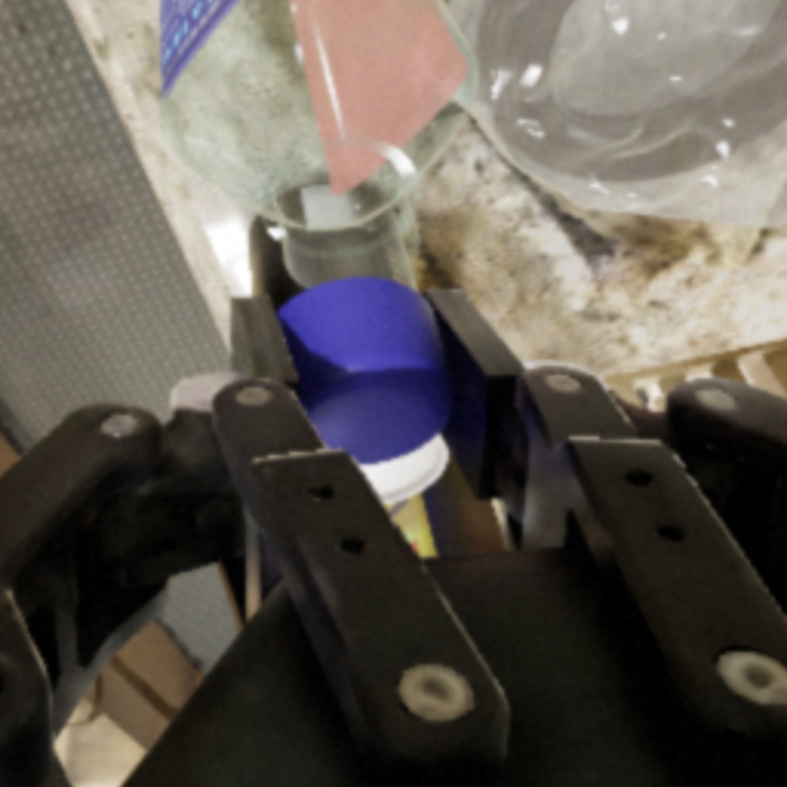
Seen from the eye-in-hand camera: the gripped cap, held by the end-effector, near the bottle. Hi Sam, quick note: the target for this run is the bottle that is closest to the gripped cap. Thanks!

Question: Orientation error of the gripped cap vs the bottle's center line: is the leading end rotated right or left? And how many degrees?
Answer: left, 0.2 degrees
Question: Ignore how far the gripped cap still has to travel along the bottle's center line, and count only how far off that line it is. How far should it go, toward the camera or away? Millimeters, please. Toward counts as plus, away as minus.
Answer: +7.1 mm
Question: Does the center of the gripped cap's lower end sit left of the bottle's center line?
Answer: yes
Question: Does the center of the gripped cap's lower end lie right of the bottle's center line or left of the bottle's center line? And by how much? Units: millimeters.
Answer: left, 3.9 mm
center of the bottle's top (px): (352, 251)
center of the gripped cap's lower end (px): (348, 334)
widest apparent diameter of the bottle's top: 137 px
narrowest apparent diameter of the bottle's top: 95 px
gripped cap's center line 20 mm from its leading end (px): (368, 426)
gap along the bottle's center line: 13.5 mm
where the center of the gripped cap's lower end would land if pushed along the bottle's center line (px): (337, 280)
